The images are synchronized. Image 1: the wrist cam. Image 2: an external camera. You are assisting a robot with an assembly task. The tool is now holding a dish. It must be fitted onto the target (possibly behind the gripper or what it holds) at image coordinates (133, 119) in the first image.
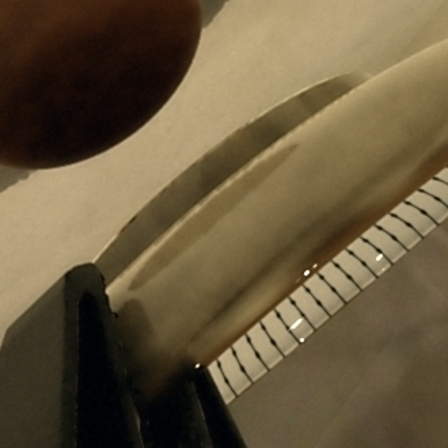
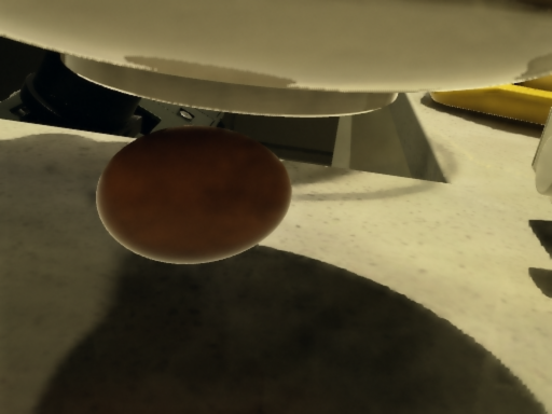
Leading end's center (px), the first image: [219, 202]
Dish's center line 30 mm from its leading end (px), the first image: [308, 309]
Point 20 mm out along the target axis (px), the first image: [193, 192]
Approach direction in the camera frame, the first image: [-0.63, -0.74, 0.22]
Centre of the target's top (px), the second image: [205, 132]
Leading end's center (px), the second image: [233, 72]
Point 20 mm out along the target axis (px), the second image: [211, 65]
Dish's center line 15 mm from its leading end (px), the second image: [239, 15]
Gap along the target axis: 21.8 mm
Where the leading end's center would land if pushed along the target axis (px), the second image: [225, 150]
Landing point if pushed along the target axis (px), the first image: [158, 129]
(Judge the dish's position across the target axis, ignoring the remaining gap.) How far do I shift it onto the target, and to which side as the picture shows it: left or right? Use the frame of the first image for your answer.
2.8 mm to the left
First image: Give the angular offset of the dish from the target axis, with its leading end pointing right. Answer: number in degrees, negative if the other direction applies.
0
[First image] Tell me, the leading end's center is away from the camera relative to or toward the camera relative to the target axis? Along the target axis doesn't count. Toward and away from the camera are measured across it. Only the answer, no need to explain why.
Away
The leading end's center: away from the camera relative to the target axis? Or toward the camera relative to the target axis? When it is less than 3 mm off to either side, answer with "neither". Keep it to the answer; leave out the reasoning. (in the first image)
Away
